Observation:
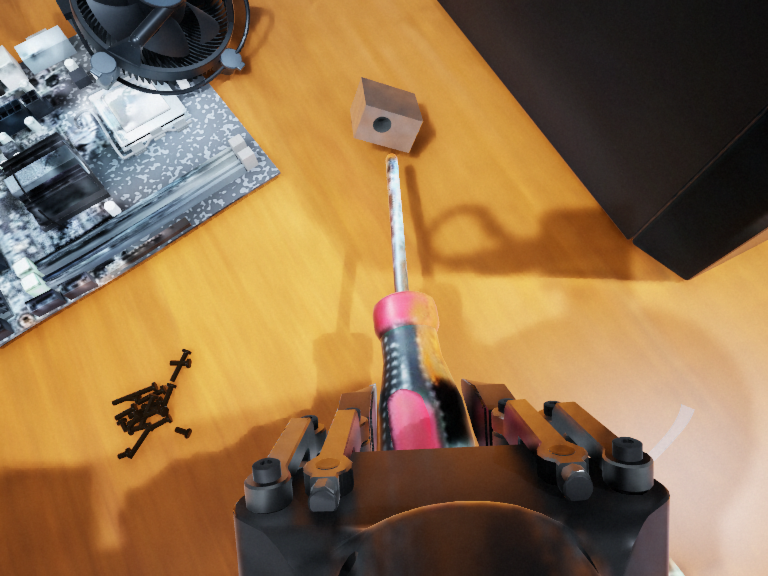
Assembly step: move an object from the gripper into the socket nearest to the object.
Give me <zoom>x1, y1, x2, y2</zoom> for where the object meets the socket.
<zoom>330, 90, 430, 190</zoom>
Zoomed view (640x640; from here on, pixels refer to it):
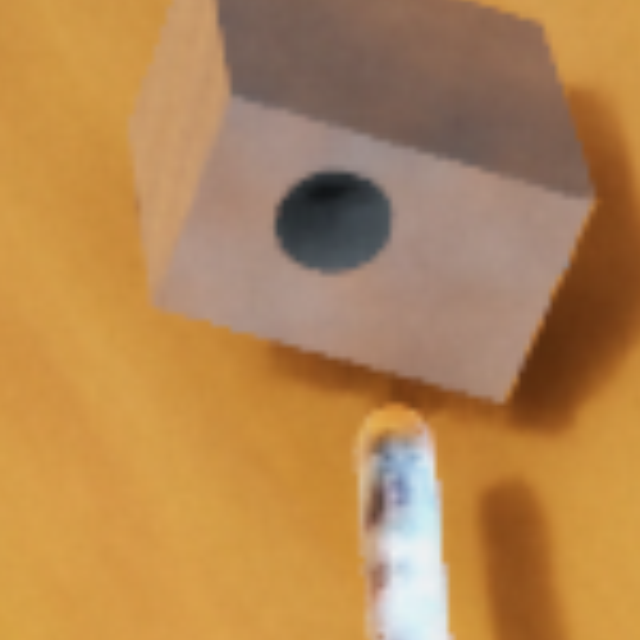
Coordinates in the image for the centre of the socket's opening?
(333, 222)
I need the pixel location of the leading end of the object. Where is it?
(391, 425)
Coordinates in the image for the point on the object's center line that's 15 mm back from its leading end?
(409, 555)
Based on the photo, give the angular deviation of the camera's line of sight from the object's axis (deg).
46°
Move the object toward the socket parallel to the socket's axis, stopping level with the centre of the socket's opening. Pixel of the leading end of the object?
(368, 313)
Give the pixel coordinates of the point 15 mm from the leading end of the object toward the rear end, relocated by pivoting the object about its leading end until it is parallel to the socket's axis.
(411, 523)
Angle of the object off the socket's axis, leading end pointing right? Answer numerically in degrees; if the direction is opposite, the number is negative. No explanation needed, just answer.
3
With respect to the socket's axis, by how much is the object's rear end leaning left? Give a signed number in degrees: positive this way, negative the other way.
3
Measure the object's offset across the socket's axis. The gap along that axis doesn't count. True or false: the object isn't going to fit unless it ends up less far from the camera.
True
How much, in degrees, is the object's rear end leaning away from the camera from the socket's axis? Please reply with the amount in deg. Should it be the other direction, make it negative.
13
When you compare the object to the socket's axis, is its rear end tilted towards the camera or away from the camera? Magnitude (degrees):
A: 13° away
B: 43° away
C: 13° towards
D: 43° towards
A
